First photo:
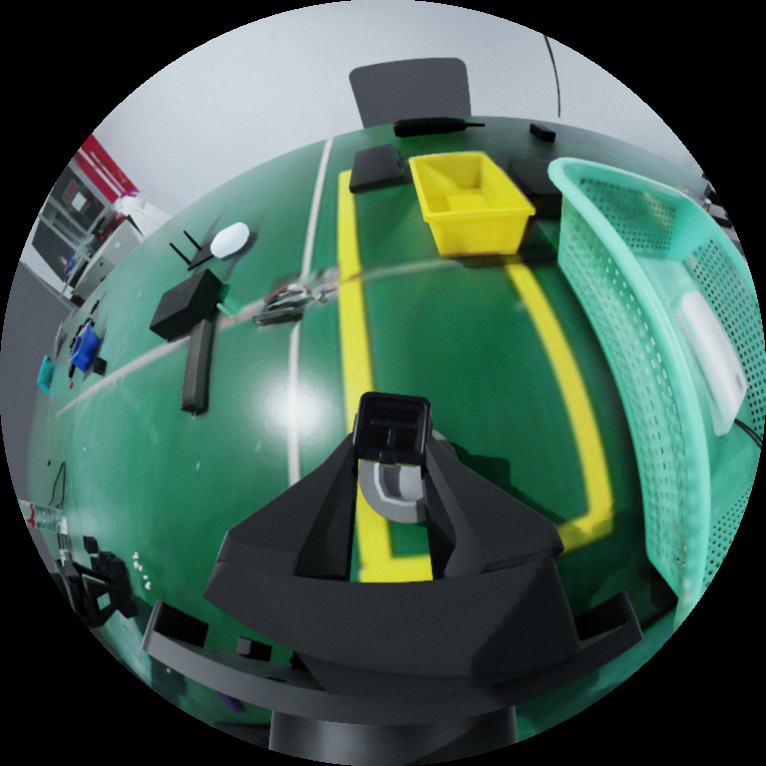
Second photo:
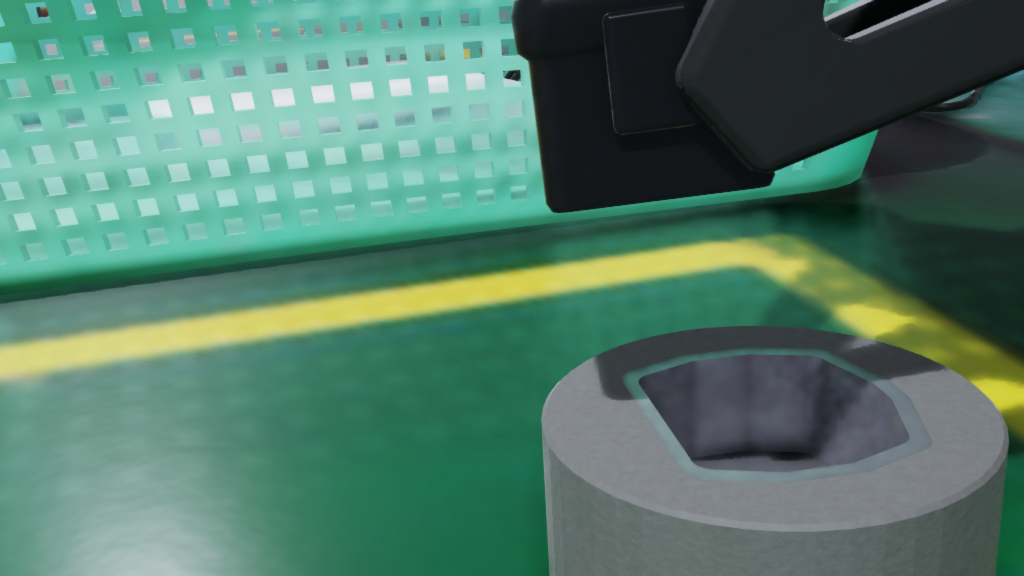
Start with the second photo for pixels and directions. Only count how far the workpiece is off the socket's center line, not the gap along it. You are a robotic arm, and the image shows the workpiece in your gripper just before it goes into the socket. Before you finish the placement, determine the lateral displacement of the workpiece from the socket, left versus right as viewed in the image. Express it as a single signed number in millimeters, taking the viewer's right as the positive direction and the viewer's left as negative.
-14.8 mm
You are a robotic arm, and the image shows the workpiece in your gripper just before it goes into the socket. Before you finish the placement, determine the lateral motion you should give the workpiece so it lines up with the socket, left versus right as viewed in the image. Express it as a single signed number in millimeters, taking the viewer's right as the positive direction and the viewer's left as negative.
+14.8 mm
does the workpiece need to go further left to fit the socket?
no
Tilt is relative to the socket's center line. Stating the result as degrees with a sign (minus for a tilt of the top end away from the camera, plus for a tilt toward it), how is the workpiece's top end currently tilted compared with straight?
-6.4°
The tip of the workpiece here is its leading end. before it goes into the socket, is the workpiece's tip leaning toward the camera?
yes
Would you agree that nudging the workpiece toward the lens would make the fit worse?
Yes
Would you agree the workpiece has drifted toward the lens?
Yes
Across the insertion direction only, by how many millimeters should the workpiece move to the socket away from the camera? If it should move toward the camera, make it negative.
+7.8 mm
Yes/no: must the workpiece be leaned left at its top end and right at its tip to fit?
no
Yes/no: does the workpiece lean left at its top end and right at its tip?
yes
